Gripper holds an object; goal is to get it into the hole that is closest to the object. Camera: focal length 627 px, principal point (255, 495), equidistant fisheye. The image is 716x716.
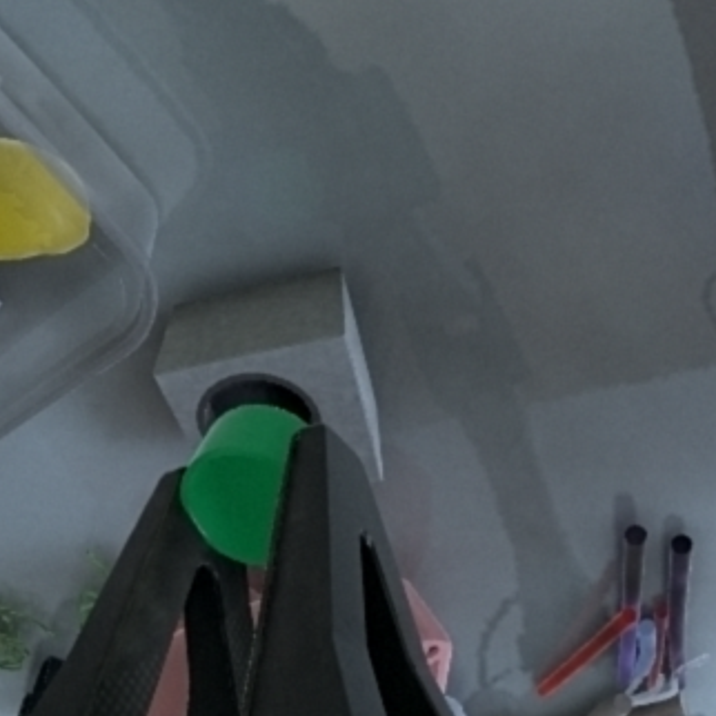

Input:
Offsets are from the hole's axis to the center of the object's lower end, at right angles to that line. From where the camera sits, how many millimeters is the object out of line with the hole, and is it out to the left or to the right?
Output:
2 mm, to the right
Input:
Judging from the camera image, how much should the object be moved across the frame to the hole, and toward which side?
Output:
2 mm toward the left
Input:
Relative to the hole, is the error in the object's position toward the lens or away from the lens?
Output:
Toward the lens
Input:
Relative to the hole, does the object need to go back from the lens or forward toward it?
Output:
Back from the lens, 18 mm.
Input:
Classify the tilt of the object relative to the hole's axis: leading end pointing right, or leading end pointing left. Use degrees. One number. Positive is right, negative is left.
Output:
+12
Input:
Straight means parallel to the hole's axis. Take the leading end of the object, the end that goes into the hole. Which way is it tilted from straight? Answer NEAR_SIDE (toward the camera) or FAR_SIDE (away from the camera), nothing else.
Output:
FAR_SIDE
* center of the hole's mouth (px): (258, 424)
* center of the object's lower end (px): (267, 463)
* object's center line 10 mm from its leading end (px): (251, 502)
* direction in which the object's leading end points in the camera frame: [0.26, -0.61, 0.75]
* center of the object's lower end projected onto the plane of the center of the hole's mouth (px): (276, 358)
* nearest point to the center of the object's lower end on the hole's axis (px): (248, 529)
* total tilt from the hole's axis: 15 deg
